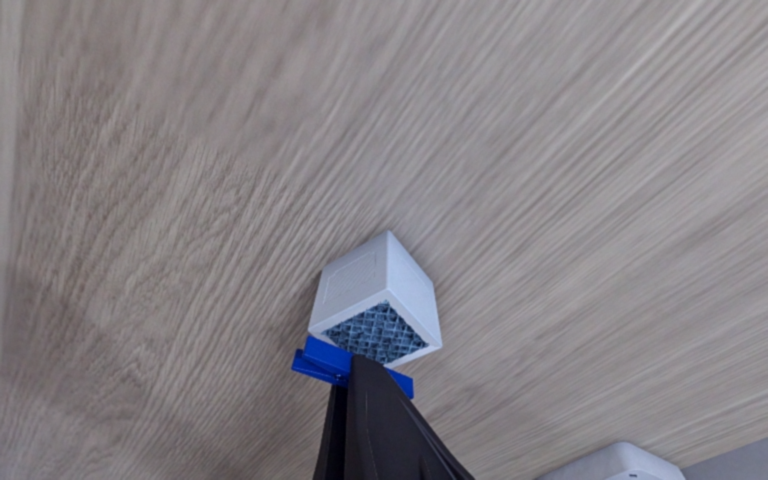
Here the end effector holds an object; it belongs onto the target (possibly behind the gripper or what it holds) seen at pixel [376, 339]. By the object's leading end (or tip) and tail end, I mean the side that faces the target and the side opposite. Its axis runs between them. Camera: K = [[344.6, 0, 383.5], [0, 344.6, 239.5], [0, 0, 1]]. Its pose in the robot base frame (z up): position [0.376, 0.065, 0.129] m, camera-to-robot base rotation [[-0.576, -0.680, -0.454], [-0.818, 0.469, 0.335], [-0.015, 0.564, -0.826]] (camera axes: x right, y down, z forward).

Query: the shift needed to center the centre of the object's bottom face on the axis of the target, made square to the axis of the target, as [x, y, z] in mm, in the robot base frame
[-4.0, -4.9, 0.0]
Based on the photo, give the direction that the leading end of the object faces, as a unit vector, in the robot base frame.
[0.04, -0.04, -1.00]
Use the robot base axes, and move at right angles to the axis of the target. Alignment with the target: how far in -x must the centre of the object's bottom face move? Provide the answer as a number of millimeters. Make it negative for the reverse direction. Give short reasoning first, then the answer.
Move right ≈ 6.3 mm, along [-0.63, -0.78, 0.00]
Move away from the camera ≈ 0.0 mm, along [-0.78, 0.63, 0.00]
x: 6.3 × -0.63 + 0.0 × -0.78 = -4.0 mm
Answer: 4.0
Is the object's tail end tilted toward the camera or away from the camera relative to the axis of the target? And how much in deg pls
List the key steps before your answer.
Leading end at x=357, y=363
10 mm back along its center line: x=355, y=389
If it were straight, that would be at x=355, y=388
The difference has a component of 1.0 px away from the camera
At about 1.69 px/mm, that's 1.0 / 1.69 = 0.6 mm
Its tail end leans asin(0.6 / 10) = 3° that way, so its leading end points toward the camera
Answer: 3 deg away
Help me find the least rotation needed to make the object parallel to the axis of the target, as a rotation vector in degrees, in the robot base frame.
[2, 2, 0]
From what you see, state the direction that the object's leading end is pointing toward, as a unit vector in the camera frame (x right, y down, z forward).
[0.02, -0.61, 0.79]
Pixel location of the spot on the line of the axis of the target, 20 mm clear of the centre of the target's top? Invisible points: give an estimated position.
x=374, y=385
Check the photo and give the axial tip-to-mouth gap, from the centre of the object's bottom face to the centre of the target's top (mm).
11.6
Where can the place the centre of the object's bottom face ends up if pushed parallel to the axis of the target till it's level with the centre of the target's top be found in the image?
x=360, y=338
